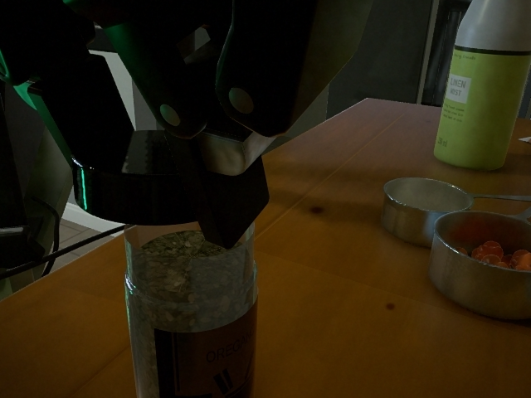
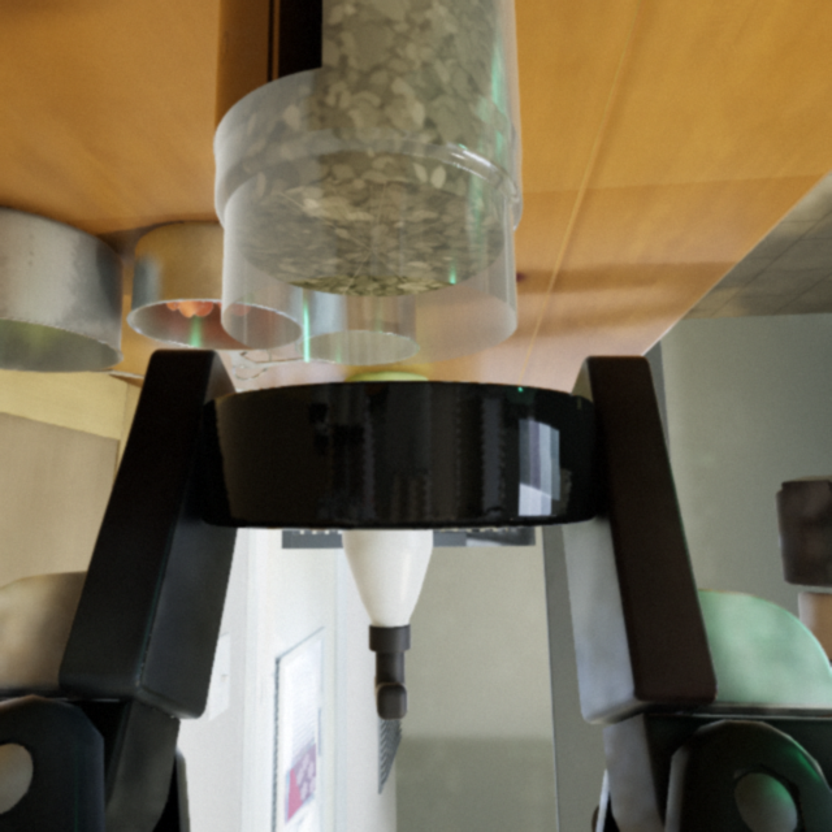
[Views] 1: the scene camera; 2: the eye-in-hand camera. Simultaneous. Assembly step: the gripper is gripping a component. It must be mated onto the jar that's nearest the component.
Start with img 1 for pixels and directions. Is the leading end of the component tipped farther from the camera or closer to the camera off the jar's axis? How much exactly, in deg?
Closer, 2°
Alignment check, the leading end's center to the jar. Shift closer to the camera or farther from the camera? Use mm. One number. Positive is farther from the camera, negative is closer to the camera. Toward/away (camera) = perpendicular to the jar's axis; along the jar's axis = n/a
3
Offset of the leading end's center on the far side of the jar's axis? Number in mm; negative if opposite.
-3
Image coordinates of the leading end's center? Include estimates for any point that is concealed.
(160, 191)
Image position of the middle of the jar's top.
(191, 257)
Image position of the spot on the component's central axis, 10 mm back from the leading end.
(159, 158)
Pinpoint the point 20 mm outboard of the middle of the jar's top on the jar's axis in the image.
(189, 200)
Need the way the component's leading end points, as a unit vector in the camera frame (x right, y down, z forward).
[-0.07, 0.92, 0.38]
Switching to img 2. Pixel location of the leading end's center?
(400, 412)
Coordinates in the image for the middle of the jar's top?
(371, 249)
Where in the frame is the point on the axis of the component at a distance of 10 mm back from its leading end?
(400, 495)
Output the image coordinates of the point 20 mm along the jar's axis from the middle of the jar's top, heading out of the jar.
(372, 390)
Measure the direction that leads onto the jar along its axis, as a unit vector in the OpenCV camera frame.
[-0.02, -0.99, 0.17]
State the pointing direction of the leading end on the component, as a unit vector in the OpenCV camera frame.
[-0.01, -0.99, 0.12]
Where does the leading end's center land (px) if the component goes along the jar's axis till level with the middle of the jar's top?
(397, 222)
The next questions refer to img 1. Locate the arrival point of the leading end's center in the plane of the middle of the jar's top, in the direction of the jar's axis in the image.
(164, 264)
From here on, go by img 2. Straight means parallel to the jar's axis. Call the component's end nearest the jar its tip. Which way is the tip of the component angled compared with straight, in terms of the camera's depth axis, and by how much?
Toward the camera, 3°
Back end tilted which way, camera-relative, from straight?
Away from the camera.
